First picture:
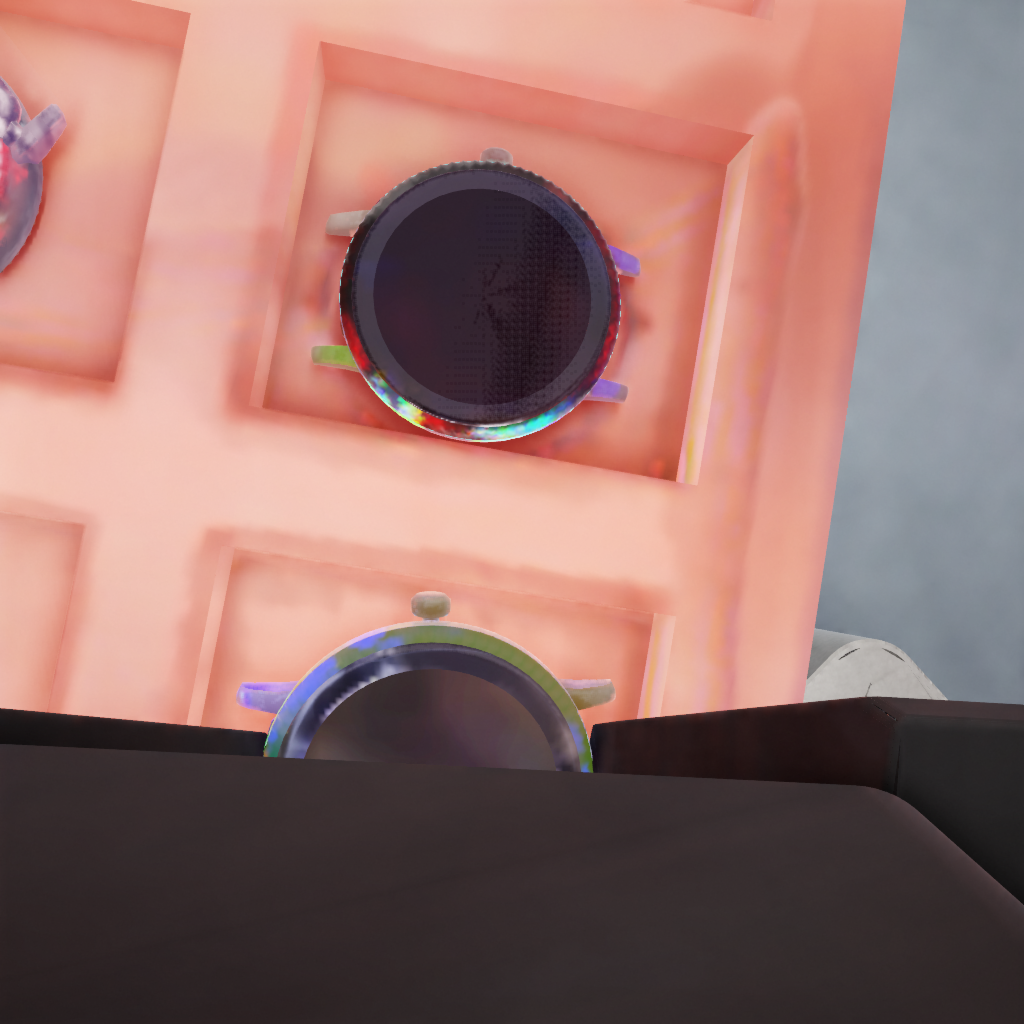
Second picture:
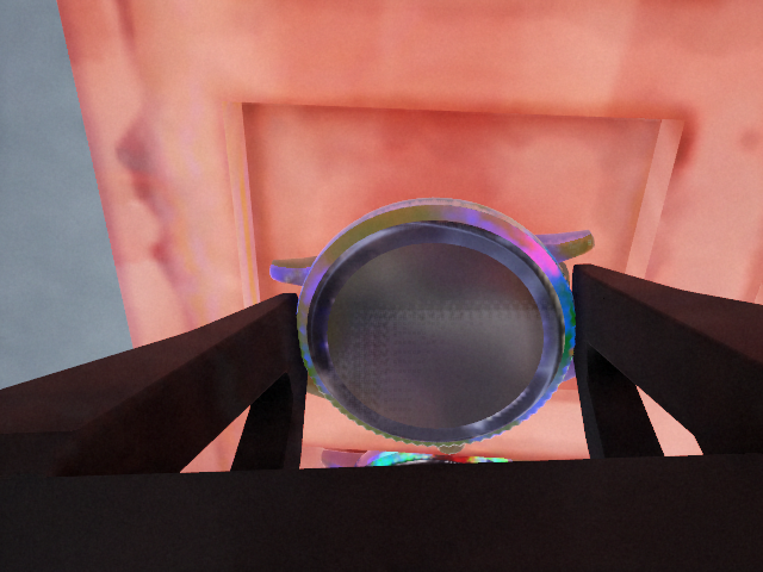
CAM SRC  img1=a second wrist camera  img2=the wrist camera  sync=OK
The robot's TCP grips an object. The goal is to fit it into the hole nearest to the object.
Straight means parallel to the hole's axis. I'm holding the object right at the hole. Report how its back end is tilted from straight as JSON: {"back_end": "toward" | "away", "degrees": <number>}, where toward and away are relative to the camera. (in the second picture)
{"back_end": "toward", "degrees": 11}

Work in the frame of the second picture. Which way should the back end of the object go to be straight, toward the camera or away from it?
Away from the camera, by 11°.

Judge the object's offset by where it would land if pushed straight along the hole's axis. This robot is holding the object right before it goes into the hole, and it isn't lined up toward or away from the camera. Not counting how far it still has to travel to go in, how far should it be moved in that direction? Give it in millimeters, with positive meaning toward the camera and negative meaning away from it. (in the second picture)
+4 mm

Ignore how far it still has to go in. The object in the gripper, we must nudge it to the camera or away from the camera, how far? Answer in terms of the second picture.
To the camera, 4 mm.
